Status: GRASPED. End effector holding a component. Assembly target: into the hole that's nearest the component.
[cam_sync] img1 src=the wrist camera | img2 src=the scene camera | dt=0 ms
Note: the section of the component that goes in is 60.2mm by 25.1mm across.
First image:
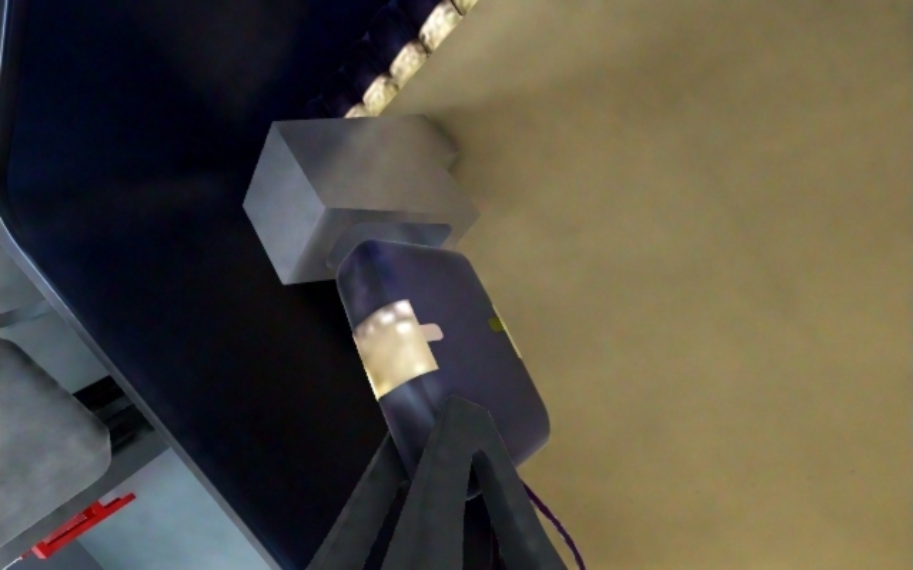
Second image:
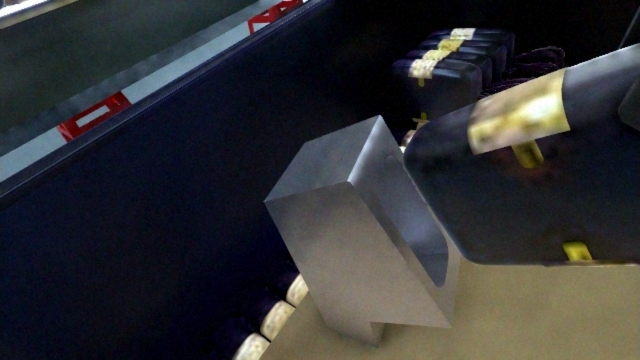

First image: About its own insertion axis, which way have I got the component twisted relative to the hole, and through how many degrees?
Clockwise, through 5 degrees.
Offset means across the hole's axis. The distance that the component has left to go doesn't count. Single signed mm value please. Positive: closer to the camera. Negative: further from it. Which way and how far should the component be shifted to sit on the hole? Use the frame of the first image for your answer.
-8.4
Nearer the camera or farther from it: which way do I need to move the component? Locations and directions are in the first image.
Farther from it.
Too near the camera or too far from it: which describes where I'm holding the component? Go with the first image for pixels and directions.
Too near the camera.
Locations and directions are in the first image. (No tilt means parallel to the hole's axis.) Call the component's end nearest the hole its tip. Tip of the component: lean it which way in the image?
Left
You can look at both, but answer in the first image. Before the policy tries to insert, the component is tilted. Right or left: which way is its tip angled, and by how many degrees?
Right, 8 degrees
